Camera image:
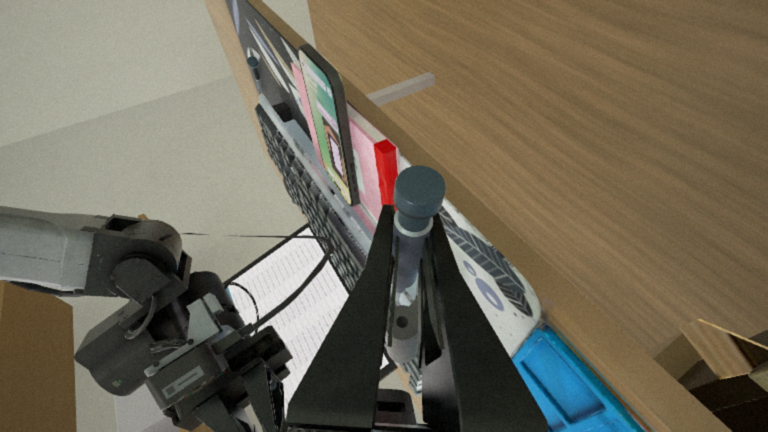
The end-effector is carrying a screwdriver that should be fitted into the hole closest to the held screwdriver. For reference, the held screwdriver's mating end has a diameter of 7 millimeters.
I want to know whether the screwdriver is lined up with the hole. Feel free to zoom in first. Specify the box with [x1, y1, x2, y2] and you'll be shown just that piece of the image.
[360, 260, 460, 360]
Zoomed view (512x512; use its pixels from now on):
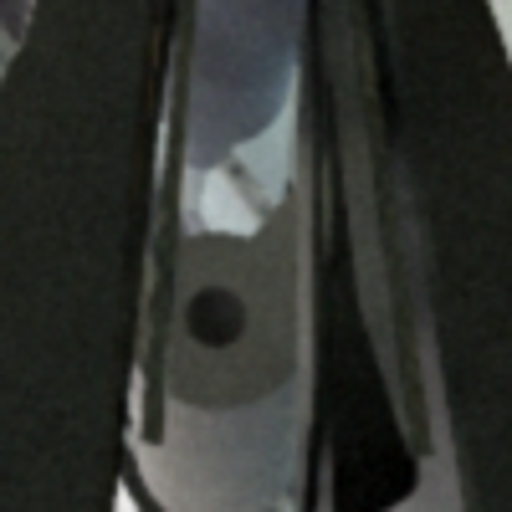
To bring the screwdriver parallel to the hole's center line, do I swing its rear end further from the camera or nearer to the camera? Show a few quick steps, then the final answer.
If it were straight, the screwdriver would be seen about 25° from end-on
It's seen about 19° from end-on
Its rear end leans 25 - 19 = 6° nearer to the camera, so its leading end points further from the camera
Answer: Further
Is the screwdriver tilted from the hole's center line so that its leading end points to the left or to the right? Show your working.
Leading end at [188, 209]
30 mm back along its center line: [210, 103]
If it were straight, that would be at [184, 70]
The difference has a component of 25.4 px to the right
At about 10.53 px/mm, that's 25.4 / 10.53 = 2.4 mm
Its rear end leans asin(2.4 / 30) = 5° that way, so its leading end points to the left
Answer: Left
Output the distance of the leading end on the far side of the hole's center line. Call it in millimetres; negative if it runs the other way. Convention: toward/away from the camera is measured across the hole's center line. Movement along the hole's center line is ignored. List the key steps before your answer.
Leading end at [188, 209], hole at [215, 317]
Gap along the axis ≈ 34.0 mm
Pushed straight in, it lands at [191, 331]
Its miss has a component of 13.8 px nearer to the camera
Scale that way ≈ 7.85 px/mm
Offset = 13.8 / 7.85 = 1.8 mm
Answer: -1.8
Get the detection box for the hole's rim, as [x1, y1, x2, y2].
[184, 287, 247, 347]
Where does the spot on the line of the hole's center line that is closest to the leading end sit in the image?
[215, 194]
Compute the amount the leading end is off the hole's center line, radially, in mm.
3.5
